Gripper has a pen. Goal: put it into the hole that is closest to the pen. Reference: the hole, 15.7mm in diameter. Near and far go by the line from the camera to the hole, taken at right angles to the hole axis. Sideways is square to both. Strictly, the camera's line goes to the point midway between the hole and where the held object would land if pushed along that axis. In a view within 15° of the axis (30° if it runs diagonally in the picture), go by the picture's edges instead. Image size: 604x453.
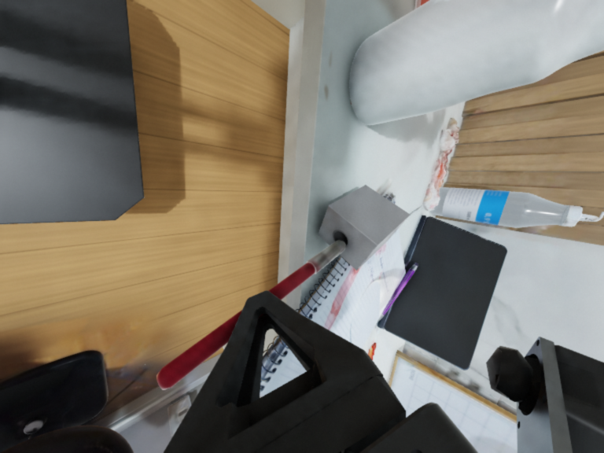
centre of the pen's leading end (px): (343, 243)
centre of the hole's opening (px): (340, 238)
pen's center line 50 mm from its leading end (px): (303, 274)
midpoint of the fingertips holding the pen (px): (260, 301)
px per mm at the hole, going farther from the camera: 0.7
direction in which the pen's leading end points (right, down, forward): [0.74, -0.42, 0.53]
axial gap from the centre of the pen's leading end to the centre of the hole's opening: 1 mm
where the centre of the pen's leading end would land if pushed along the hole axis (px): (343, 242)
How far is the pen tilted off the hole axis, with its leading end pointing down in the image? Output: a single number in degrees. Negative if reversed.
0
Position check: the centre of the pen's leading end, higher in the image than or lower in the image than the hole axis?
lower
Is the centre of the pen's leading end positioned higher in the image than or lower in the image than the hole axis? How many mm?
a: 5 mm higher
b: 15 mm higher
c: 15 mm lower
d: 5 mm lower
d
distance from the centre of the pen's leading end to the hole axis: 5 mm
